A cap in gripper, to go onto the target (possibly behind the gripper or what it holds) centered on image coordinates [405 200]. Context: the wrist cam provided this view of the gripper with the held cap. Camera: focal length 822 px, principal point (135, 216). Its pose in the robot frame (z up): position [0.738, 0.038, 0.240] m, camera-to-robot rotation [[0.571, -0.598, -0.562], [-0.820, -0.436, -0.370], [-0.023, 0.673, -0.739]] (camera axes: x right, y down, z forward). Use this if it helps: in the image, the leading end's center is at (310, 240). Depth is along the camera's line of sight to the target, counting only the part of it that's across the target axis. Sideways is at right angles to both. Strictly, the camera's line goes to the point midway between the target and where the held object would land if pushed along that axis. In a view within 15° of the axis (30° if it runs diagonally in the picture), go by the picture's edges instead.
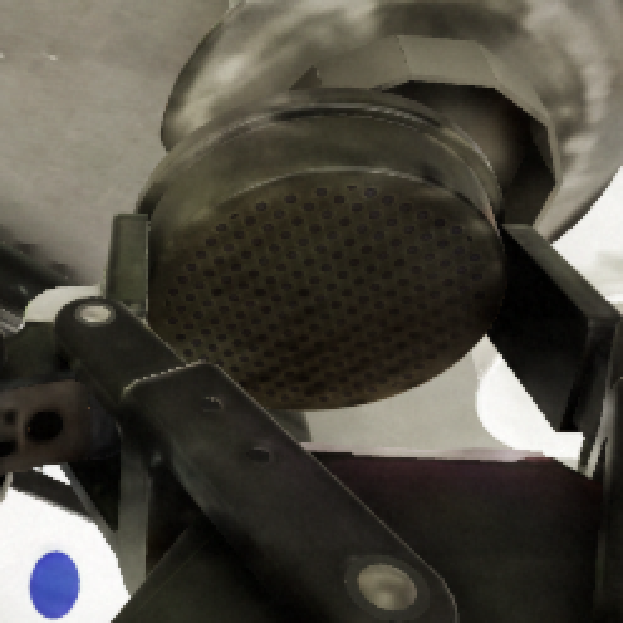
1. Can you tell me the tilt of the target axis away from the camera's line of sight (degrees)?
43.8 degrees
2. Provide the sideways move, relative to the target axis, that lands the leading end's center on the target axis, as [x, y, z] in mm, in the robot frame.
[14.0, -16.0, 0.0]
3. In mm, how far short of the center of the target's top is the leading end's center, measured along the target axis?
10.2 mm
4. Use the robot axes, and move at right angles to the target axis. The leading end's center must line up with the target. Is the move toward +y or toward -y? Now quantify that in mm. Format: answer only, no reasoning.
-y, 16.0 mm
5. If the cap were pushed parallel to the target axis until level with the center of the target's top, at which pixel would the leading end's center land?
(303, 207)
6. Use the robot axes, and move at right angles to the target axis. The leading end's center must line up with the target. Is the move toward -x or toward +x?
+x
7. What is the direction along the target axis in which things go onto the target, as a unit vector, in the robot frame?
[0.00, 0.00, -1.00]
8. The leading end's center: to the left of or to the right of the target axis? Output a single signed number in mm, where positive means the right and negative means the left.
-20.7
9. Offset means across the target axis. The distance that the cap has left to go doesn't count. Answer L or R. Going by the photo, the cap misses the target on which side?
L
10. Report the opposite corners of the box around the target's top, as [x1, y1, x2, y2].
[256, 73, 560, 298]
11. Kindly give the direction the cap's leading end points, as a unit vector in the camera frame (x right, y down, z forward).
[0.02, -0.67, 0.74]
